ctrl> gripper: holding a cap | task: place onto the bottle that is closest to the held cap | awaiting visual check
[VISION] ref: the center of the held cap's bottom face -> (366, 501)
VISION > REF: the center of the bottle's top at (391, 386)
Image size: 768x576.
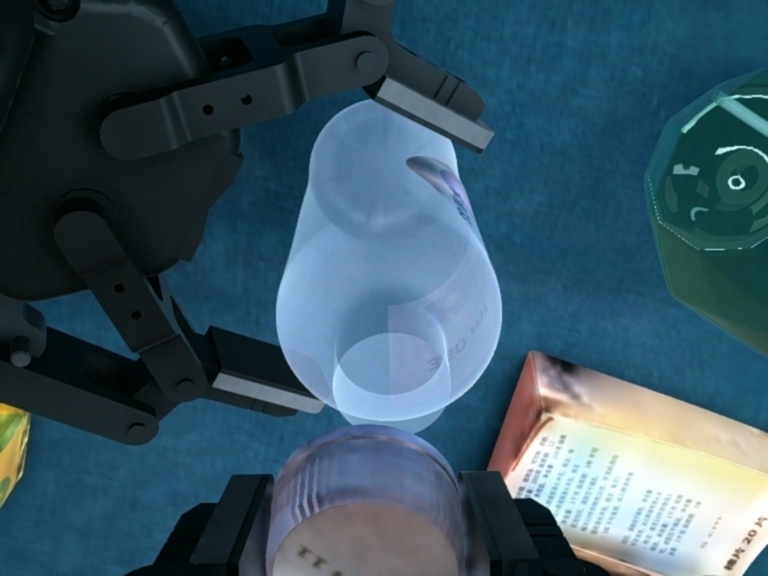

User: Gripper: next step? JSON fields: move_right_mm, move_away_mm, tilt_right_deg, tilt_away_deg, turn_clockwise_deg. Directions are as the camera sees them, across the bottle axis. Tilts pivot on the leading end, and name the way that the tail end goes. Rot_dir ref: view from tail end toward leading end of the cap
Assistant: {"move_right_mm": 5.8, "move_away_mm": -4.6, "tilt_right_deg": 0, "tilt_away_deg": -4, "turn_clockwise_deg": 0}
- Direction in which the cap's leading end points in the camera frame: [-0.02, -0.43, 0.90]
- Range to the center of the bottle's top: 18.1 cm
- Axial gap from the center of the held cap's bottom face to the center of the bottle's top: 33.6 mm
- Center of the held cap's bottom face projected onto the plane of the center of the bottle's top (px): (365, 406)
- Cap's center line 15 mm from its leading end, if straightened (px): (366, 557)
